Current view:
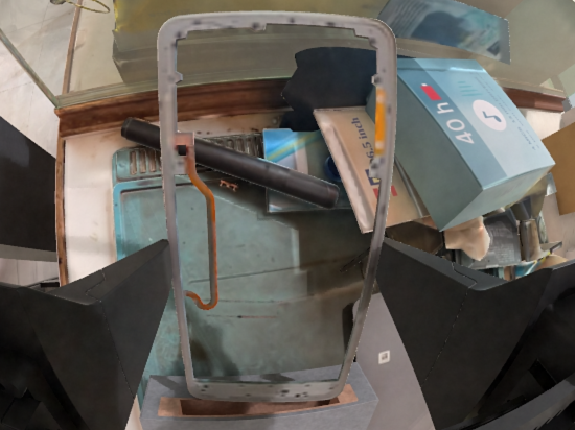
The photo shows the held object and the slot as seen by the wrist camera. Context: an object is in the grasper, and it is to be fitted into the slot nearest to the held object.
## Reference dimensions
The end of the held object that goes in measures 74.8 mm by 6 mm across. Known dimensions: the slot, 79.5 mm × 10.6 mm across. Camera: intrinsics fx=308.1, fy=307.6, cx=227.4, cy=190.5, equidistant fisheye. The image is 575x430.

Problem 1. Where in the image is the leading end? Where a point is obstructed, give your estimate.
(265, 397)

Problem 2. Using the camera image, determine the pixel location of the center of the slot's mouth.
(260, 405)

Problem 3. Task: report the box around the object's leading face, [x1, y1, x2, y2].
[196, 390, 334, 399]

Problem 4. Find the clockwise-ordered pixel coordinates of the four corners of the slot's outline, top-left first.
(179, 399), (333, 388), (339, 402), (178, 415)

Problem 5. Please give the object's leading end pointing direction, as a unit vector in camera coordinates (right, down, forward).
[0.02, 0.96, 0.27]

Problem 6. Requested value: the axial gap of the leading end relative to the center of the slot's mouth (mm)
2.6 mm

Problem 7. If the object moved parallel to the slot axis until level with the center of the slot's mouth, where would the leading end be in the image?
(265, 401)

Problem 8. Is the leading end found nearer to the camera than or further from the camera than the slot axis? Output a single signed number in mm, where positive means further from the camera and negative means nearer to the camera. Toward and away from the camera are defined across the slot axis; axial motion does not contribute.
3.2

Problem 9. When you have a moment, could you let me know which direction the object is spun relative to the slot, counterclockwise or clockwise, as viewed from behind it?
Clockwise

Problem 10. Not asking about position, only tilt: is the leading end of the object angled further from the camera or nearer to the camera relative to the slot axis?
further

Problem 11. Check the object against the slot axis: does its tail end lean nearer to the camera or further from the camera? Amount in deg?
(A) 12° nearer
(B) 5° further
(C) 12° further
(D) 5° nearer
D
